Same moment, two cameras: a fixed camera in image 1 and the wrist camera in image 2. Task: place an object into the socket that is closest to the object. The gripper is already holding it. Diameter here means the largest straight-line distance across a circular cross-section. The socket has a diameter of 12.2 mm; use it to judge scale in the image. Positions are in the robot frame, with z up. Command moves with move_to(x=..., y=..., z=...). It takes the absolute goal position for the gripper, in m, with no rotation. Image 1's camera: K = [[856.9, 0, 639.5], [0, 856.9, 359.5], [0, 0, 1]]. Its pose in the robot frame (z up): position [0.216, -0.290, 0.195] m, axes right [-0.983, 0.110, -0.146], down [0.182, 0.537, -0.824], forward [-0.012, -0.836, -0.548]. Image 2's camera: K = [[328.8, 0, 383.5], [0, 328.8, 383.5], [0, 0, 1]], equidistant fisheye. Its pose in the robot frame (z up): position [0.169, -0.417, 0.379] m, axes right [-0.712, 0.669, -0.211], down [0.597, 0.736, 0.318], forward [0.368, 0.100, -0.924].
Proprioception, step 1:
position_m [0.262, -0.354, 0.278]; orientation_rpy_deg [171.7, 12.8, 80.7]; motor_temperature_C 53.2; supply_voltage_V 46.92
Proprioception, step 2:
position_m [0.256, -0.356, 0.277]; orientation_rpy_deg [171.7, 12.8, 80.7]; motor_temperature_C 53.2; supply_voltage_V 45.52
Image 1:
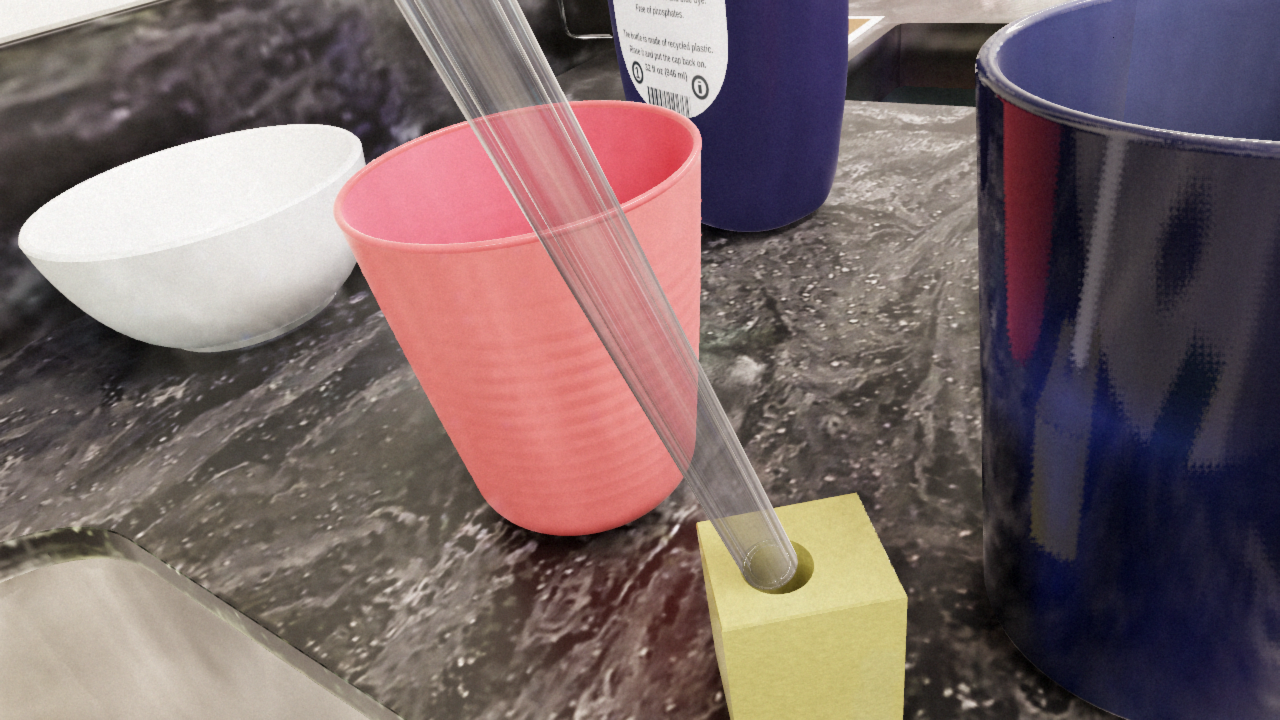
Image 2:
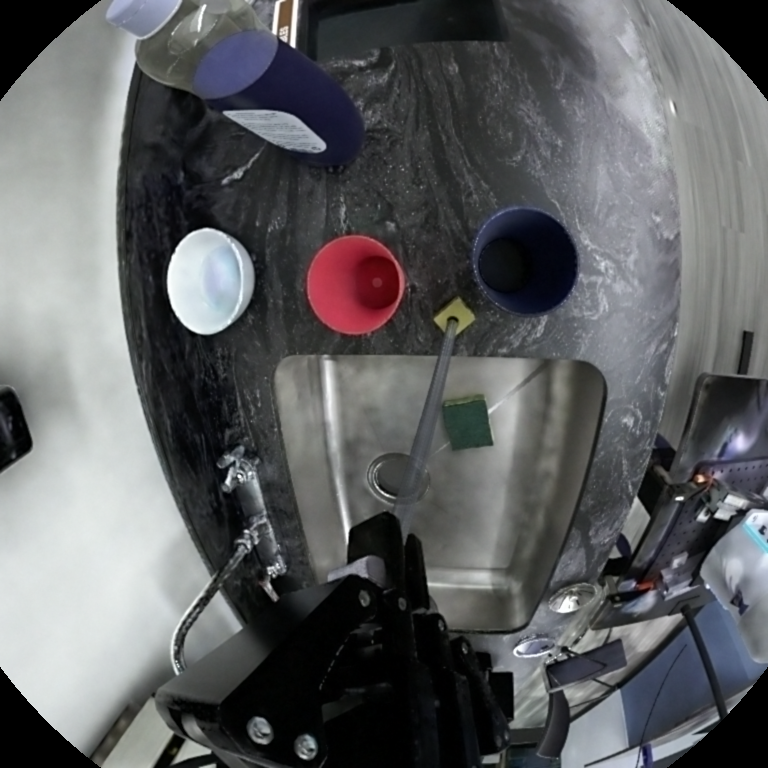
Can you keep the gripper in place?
move_to(x=0.256, y=-0.356, z=0.277)
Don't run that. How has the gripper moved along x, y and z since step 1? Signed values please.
[-0.006, -0.002, -0.001]
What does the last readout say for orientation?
[171.7, 12.8, 80.7]
